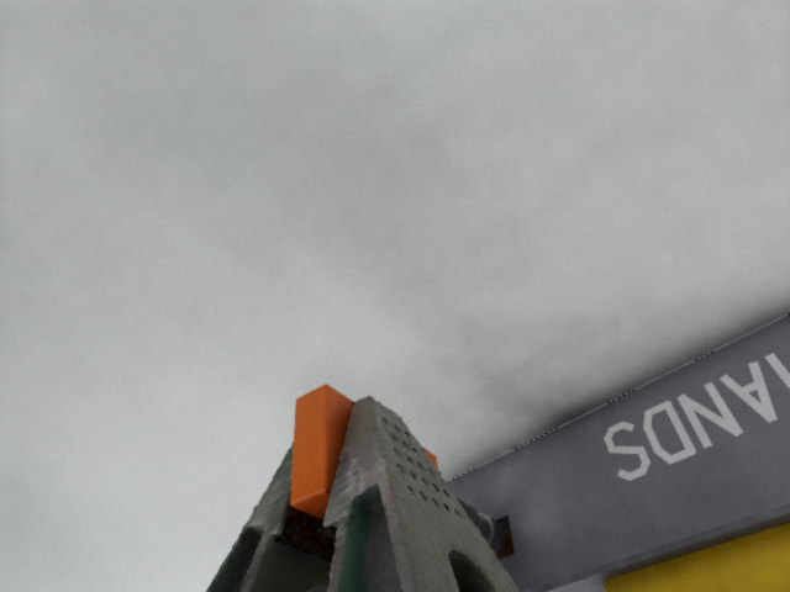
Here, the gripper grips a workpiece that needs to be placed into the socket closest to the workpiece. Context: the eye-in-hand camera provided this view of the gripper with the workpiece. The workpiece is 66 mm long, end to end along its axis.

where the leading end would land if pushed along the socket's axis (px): [496, 541]
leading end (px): [490, 537]

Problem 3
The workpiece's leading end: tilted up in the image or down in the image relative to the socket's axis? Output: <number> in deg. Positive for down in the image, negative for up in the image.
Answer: -1

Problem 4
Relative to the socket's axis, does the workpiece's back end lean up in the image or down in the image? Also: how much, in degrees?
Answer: 1 degree down
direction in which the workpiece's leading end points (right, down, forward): [0.57, 0.54, 0.62]
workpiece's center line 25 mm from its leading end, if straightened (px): [420, 498]
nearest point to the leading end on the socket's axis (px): [489, 536]

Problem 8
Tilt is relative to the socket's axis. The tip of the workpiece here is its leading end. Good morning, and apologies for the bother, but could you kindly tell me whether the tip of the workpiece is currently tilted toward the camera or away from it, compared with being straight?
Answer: Away

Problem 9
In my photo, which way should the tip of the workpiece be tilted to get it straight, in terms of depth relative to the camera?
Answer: Toward the camera
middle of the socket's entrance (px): [495, 540]
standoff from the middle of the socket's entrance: 2.5 mm
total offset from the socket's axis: 0.4 mm
